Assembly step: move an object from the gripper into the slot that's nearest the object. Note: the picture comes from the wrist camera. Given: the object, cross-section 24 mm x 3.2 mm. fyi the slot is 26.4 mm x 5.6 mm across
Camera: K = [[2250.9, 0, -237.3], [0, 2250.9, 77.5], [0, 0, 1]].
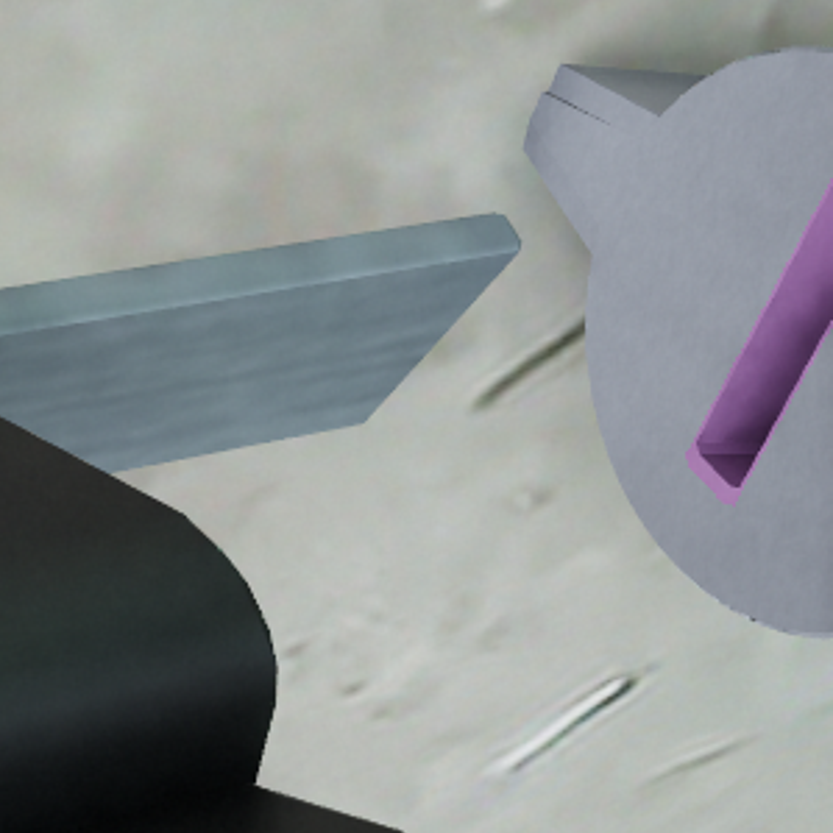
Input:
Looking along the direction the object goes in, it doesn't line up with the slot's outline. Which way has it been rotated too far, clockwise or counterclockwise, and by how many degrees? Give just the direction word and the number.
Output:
clockwise 21.2

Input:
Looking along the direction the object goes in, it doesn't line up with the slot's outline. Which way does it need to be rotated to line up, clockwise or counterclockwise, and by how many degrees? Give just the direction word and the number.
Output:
counterclockwise 21.2

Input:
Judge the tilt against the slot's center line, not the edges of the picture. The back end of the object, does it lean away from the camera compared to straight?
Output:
No

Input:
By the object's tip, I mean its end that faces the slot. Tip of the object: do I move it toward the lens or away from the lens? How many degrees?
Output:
Toward the lens, 2.0°

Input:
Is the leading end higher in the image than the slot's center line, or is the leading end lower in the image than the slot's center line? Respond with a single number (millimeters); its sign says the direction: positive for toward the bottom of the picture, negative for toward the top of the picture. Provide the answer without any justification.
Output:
-0.5

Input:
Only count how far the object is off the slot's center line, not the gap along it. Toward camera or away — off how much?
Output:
2.6 mm toward the camera.

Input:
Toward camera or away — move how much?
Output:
2.6 mm away from the camera.

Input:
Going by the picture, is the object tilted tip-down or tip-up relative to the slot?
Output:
tip-up

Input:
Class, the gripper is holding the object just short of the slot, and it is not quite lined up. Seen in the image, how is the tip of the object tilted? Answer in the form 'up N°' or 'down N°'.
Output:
up 9.1°

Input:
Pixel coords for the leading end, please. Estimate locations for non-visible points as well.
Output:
[432, 322]

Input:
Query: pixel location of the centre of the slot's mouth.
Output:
[786, 337]

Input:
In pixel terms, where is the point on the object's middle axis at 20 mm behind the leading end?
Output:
[198, 363]

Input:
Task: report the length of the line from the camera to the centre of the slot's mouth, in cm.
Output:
19.4 cm

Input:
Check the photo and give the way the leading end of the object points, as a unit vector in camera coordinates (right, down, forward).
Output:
[0.91, -0.10, 0.40]

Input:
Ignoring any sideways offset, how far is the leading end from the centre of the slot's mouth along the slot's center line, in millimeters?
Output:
35.3 mm

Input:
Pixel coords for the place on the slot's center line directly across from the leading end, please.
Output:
[409, 328]

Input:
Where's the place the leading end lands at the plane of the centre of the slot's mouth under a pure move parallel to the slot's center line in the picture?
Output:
[812, 331]
